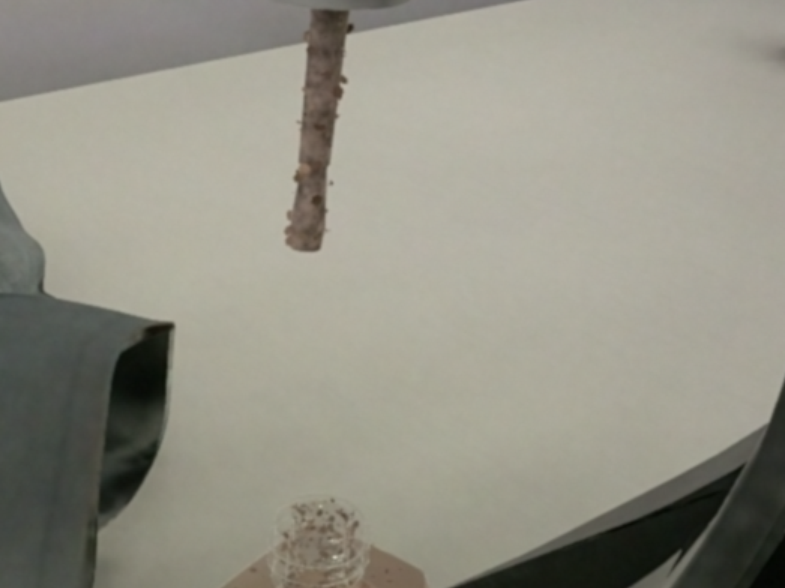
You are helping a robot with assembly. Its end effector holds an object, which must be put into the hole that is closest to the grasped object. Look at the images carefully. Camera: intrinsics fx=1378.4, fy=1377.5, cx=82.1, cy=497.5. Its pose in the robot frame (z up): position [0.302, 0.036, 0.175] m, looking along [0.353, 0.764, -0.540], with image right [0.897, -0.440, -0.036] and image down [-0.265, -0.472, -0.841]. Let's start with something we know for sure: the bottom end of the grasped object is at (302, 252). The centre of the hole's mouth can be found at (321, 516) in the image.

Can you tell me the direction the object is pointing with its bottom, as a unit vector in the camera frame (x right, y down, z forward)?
[-0.02, 0.86, 0.51]
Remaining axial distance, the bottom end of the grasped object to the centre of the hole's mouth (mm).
35 mm
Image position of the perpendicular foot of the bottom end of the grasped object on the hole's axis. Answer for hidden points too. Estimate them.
(340, 238)
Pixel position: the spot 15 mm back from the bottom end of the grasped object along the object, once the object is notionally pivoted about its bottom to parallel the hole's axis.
(310, 105)
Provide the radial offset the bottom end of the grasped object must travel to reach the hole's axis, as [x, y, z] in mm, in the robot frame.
[5.4, 1.0, 0.0]
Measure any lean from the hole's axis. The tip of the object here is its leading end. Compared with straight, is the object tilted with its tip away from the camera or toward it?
It's tilted with its tip toward the camera.
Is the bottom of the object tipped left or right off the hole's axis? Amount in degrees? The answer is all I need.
2.6 deg left
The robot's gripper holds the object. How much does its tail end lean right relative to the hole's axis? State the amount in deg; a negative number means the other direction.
2.6
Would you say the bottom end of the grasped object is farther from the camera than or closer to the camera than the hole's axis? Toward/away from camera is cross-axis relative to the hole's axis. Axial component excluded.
Closer
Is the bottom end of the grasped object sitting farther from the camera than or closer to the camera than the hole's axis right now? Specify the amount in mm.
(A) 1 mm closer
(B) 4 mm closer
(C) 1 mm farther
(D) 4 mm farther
B
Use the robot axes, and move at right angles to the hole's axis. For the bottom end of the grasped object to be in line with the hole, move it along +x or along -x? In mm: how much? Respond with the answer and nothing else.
5 mm +x
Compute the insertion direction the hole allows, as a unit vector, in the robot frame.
[0.00, 0.00, -1.00]
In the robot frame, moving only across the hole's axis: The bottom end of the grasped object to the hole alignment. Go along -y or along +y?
+y
